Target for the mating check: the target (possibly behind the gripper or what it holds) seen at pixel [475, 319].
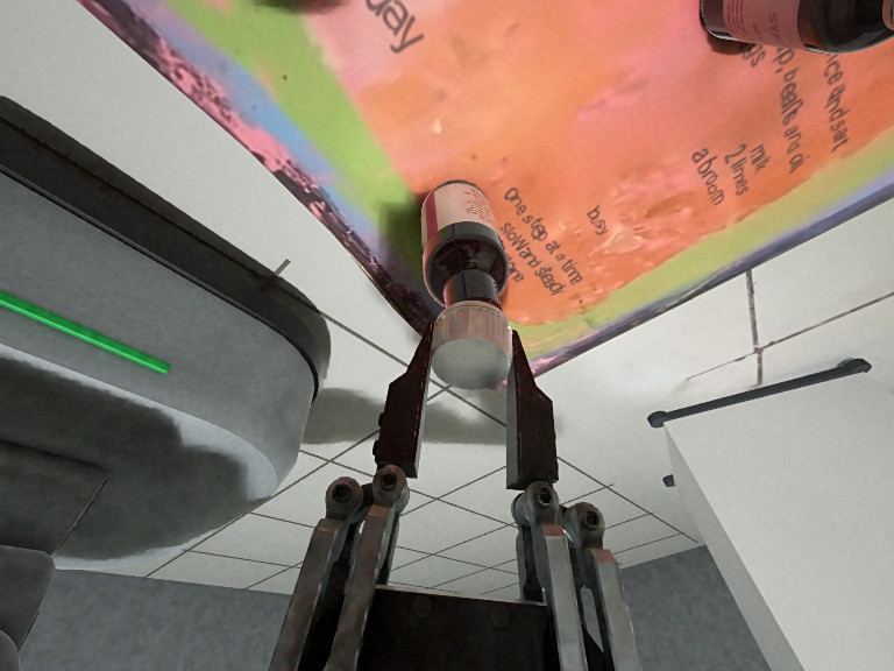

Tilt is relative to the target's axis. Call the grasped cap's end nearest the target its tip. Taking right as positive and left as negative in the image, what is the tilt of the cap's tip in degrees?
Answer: 9°
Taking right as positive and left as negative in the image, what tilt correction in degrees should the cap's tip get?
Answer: -9°
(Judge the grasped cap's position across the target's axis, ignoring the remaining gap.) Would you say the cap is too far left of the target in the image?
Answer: Yes
